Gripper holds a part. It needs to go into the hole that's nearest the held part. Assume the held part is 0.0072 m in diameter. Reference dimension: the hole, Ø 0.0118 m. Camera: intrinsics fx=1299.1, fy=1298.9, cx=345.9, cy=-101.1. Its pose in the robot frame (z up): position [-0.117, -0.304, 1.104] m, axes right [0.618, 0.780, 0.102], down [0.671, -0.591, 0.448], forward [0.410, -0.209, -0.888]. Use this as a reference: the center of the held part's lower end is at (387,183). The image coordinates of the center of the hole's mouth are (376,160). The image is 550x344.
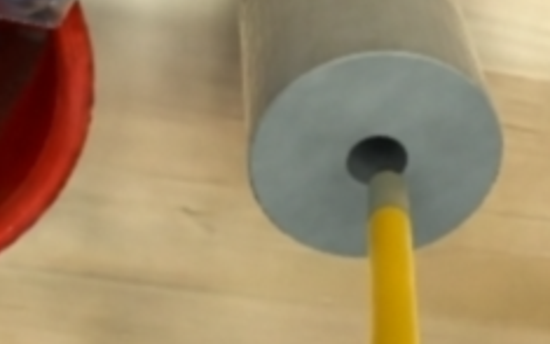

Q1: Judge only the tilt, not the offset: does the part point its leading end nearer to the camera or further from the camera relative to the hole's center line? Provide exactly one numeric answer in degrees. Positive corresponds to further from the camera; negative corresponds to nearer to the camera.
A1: +12
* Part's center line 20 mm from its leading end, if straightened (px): (403,260)
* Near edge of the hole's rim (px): (372,136)
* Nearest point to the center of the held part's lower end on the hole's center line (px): (384,200)
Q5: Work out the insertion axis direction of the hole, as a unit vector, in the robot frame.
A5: [0.00, 0.00, -1.00]
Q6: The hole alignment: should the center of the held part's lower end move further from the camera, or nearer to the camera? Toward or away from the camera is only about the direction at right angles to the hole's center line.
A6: Further
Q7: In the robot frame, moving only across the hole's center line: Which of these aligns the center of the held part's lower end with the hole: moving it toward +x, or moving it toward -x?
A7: +x
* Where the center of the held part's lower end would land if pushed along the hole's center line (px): (379,144)
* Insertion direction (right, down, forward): [-0.10, -0.45, 0.89]
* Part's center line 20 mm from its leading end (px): (389,241)
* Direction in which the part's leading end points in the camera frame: [0.01, -0.27, 0.96]
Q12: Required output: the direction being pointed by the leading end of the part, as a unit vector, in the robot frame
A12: [0.22, -0.03, -0.97]
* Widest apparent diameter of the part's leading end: 34 px
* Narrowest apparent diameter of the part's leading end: 30 px
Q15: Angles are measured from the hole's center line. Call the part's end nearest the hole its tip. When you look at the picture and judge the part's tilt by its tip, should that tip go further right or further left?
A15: The tip should go further left.
